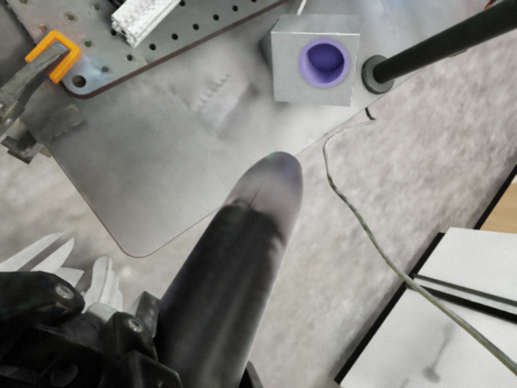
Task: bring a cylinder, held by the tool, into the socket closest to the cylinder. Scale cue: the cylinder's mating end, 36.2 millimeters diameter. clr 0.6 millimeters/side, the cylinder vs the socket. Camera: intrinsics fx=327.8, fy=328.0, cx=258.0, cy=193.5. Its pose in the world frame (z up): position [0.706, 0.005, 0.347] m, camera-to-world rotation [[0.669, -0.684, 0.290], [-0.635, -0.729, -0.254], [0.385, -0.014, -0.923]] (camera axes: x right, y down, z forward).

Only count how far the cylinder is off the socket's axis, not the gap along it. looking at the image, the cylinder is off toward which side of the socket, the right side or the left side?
the left side
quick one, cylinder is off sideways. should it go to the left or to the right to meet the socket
to the right
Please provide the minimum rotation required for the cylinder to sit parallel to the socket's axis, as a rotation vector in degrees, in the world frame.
[4, -3, 6]
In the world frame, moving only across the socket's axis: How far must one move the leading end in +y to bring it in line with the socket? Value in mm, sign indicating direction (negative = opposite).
-2.6
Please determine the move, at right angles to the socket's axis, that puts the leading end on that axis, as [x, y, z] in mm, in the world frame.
[1.0, -2.6, 0.9]
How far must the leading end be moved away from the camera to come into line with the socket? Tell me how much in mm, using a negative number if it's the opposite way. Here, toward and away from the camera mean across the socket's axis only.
0.3
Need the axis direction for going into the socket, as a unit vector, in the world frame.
[0.86, 0.17, -0.48]
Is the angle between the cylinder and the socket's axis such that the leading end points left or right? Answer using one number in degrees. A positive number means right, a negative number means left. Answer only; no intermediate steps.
4
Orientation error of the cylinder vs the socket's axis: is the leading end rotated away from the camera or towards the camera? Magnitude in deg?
6° away
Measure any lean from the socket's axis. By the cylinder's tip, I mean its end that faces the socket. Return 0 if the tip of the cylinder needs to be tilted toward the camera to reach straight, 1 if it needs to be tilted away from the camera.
0
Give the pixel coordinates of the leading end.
(282, 167)
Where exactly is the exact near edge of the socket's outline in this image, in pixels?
(330, 44)
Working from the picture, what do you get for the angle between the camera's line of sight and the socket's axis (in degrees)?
26
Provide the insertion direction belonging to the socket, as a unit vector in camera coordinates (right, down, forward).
[0.28, -0.70, 0.65]
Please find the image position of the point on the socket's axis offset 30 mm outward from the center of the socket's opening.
(317, 79)
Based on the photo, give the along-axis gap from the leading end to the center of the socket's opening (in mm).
146.2
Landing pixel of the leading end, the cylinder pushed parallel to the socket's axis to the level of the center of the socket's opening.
(320, 62)
